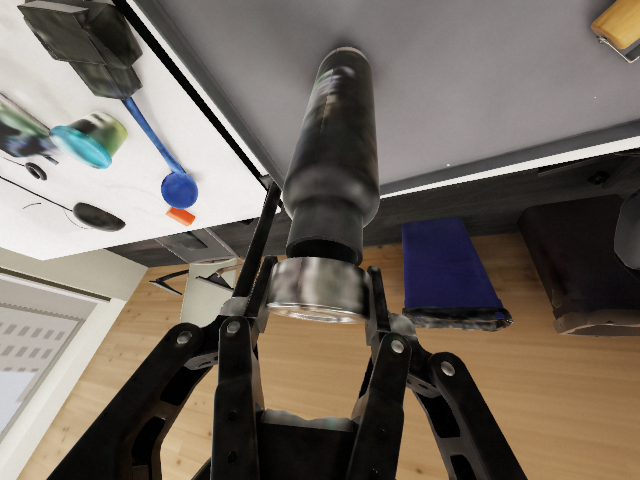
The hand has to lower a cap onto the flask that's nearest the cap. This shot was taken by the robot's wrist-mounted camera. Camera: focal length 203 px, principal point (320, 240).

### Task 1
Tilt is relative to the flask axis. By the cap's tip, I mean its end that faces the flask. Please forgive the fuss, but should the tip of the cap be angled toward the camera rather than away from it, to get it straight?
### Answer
No
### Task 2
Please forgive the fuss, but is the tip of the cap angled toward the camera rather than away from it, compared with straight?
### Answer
Yes
